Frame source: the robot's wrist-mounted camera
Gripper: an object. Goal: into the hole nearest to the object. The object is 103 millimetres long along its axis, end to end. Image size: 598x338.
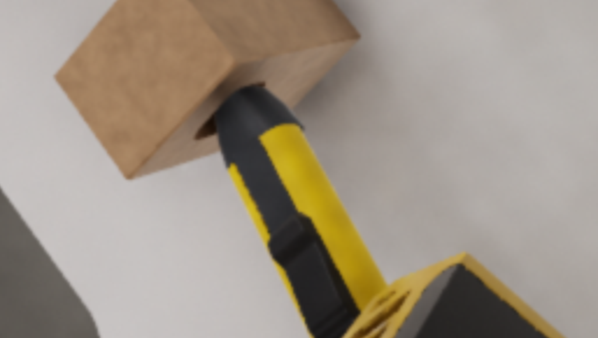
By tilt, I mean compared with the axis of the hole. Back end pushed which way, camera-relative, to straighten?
Away from the camera.

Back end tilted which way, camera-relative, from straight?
Toward the camera.

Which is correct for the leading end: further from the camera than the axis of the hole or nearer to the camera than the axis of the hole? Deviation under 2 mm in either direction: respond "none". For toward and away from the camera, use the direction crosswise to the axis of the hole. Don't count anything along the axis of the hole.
nearer

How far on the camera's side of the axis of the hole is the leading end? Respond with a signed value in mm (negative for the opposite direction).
10

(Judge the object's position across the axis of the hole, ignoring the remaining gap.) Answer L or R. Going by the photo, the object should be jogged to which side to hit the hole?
L

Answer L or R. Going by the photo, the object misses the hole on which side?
R
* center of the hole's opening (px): (229,111)
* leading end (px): (239,100)
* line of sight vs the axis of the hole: 75 degrees
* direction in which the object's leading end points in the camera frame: [-0.46, -0.76, 0.46]
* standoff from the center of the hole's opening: 2 mm
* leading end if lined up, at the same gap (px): (236,120)
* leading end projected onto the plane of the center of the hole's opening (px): (232,90)
